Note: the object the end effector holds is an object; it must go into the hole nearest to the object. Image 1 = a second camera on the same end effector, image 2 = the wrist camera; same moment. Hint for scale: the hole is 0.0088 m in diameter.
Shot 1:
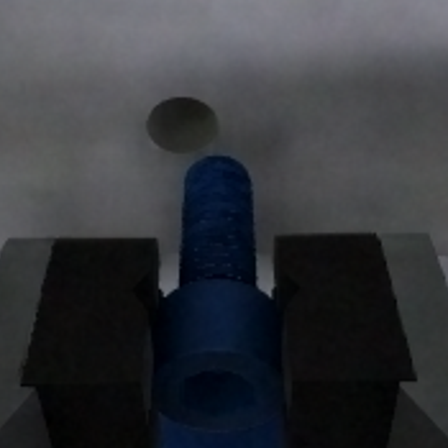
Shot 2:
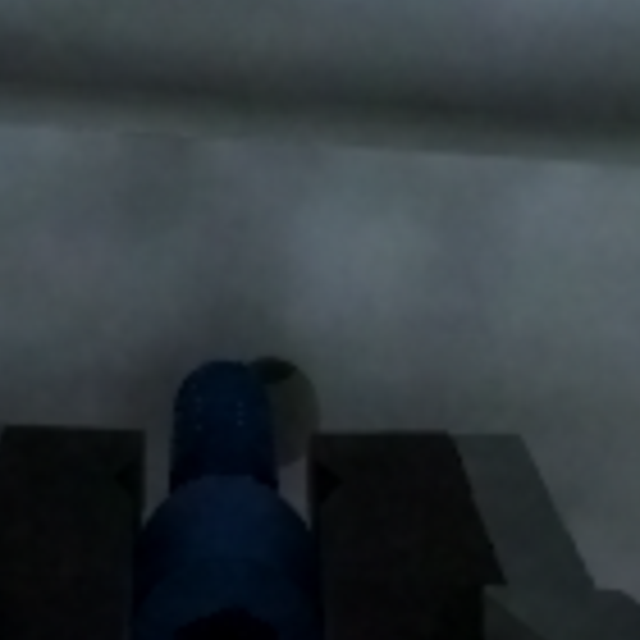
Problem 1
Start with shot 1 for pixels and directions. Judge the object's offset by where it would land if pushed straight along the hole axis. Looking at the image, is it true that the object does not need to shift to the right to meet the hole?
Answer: Yes

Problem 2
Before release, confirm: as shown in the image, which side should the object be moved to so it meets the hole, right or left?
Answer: Left

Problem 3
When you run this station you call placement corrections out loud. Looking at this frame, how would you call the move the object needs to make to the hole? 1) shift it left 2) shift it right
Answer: 1

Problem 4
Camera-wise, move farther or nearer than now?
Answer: Nearer

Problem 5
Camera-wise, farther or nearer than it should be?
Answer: Farther

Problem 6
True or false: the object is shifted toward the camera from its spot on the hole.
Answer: False
